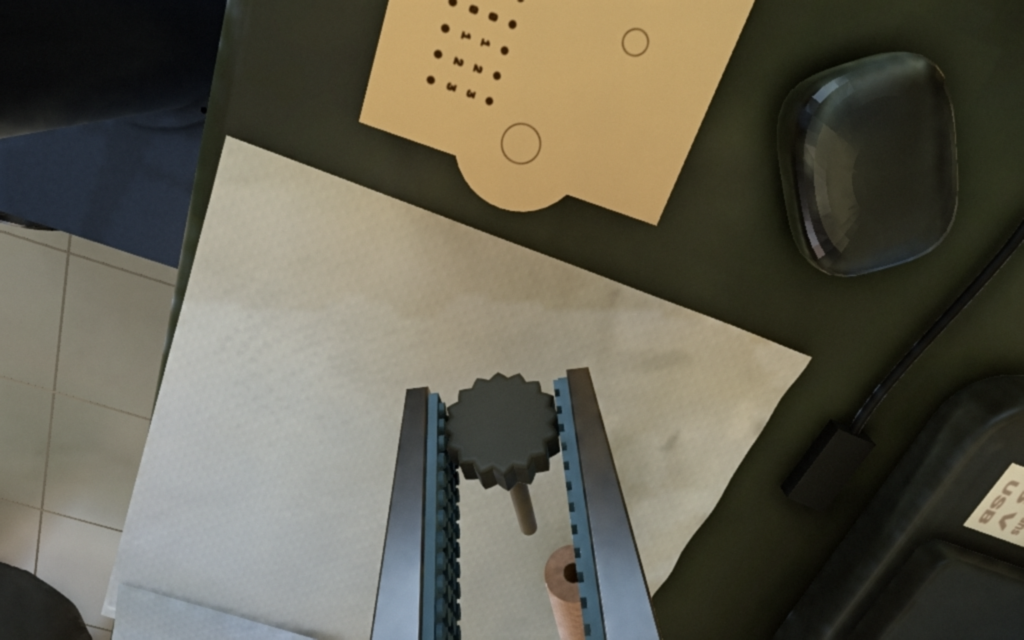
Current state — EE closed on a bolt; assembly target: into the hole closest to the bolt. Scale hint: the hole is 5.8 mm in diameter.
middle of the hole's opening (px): (573, 572)
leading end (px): (528, 527)
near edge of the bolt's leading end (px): (530, 536)
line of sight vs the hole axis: 20°
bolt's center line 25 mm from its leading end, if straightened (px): (517, 486)
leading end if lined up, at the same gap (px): (567, 540)
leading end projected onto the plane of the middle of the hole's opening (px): (537, 561)
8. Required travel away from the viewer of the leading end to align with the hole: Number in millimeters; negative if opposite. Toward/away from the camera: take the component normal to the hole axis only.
-6
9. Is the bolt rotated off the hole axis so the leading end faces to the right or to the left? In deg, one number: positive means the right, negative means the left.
0
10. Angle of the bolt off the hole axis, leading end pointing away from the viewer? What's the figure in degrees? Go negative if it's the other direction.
3
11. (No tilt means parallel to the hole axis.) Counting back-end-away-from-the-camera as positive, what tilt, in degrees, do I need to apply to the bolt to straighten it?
3 degrees
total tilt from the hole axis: 3°
